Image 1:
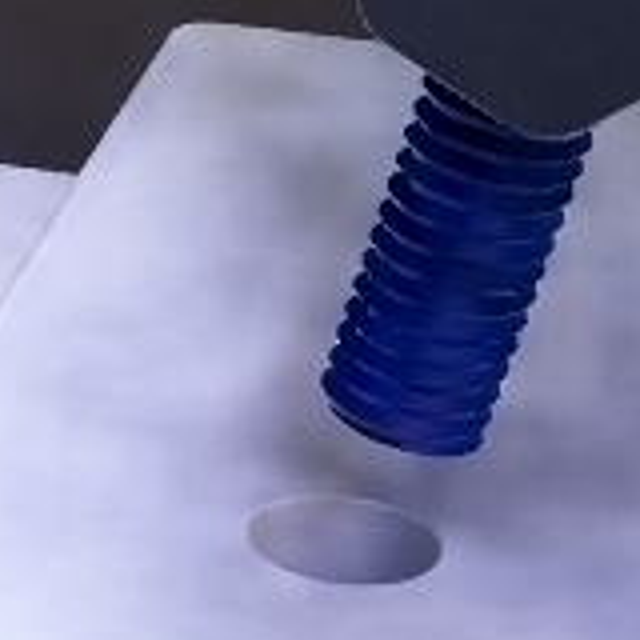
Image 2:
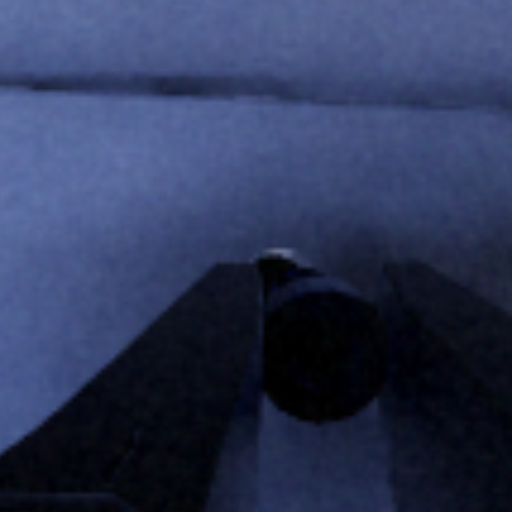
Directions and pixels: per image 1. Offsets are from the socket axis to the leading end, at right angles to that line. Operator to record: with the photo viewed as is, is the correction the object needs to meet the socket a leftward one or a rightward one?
Leftward

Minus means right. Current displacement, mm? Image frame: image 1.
-1.8 mm

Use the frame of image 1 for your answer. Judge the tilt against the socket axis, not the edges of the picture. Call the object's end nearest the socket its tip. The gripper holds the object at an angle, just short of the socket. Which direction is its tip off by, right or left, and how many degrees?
Left, 11 degrees

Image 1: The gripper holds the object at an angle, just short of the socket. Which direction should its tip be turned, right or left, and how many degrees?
Right, 11 degrees

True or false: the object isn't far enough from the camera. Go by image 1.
False

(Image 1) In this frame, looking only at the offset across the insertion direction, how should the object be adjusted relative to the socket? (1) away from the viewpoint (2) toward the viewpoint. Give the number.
2

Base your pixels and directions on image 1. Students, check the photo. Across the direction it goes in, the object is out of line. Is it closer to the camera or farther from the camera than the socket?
Farther
